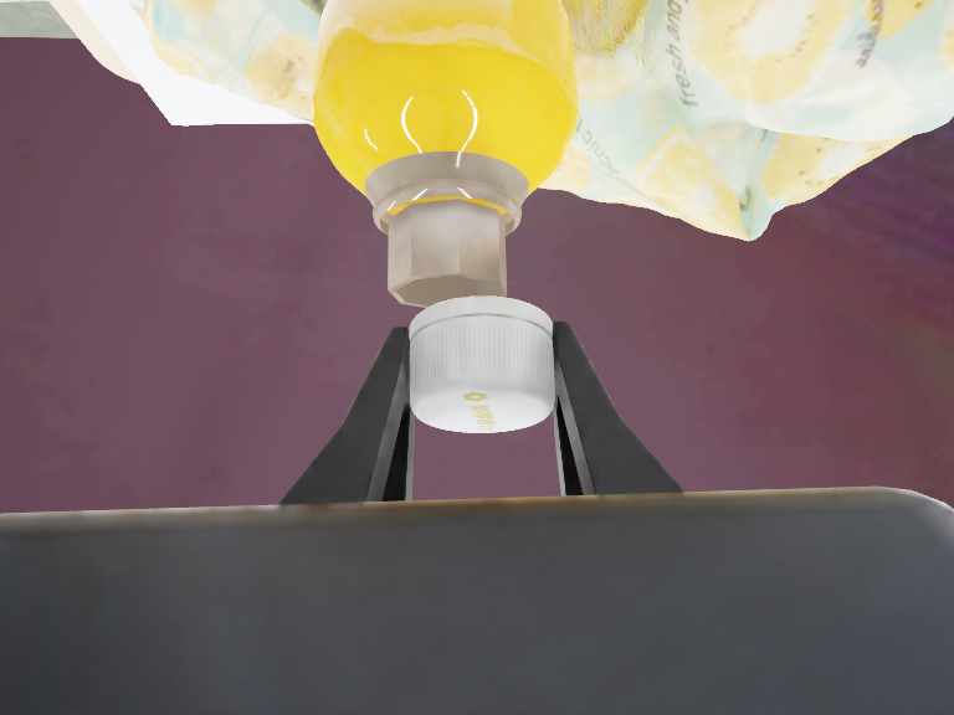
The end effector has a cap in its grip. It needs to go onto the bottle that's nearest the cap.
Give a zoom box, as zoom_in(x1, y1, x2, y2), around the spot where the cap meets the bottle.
zoom_in(320, 200, 650, 530)
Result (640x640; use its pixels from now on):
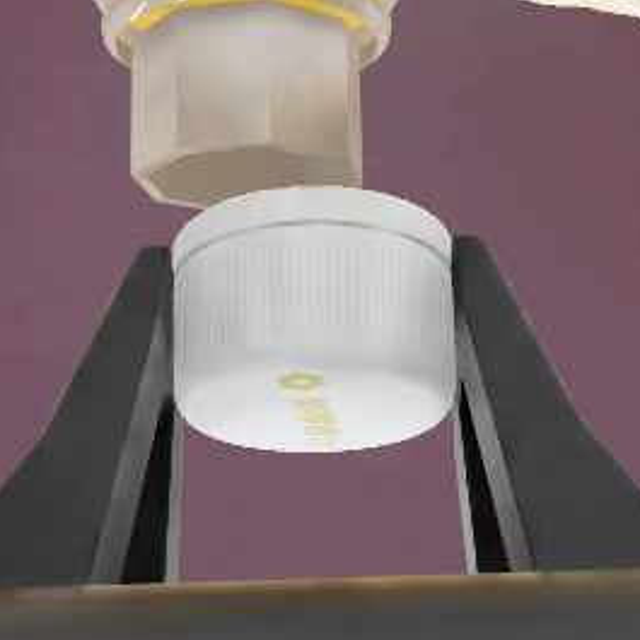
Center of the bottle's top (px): (248, 180)
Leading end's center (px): (312, 251)
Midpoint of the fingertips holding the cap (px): (312, 273)
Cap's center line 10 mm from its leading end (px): (314, 333)
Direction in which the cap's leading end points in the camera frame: [-0.01, -0.92, 0.40]
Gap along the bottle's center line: 7.3 mm
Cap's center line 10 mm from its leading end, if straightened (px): (314, 338)
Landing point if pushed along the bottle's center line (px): (311, 188)
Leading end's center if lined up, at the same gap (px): (249, 244)
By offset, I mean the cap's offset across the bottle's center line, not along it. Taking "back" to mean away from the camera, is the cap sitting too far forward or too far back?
too far back
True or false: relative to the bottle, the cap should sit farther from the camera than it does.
False
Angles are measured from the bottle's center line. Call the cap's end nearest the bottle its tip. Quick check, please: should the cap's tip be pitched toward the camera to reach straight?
Yes
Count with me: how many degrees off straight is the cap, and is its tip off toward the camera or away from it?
10.9 degrees, away from the camera.
